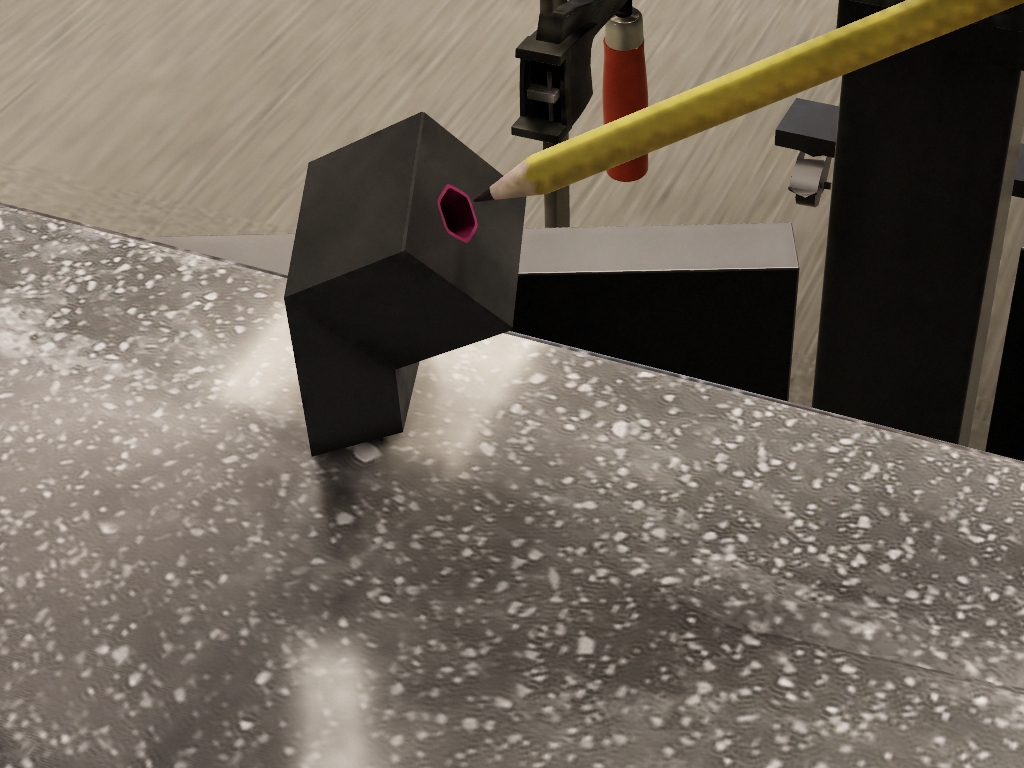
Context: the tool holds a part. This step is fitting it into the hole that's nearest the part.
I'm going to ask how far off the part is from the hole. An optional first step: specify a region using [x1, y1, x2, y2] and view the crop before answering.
[320, 40, 590, 310]
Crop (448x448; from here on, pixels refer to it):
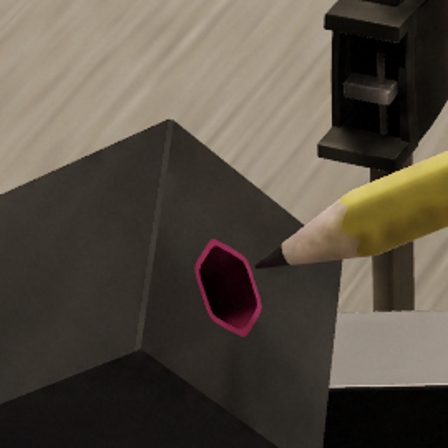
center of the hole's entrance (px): [228, 287]
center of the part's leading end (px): [255, 266]
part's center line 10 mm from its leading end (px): [337, 233]
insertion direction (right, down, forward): [-0.77, 0.24, 0.58]
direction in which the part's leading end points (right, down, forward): [-0.87, 0.31, 0.38]
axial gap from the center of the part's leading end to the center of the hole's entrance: 2.7 mm
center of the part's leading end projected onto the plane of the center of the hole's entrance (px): [236, 274]
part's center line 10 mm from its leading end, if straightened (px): [328, 237]
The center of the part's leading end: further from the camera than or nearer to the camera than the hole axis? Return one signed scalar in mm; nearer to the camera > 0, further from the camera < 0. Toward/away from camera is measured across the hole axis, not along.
-2.2
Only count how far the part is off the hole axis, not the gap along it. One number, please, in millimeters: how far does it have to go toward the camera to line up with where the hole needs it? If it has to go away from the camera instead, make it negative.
+2.2 mm
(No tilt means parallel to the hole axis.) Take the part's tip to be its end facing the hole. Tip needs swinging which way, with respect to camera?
Away from the camera.
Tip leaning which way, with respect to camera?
Toward the camera.
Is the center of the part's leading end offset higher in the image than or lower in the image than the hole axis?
higher
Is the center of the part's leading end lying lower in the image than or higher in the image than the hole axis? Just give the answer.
higher
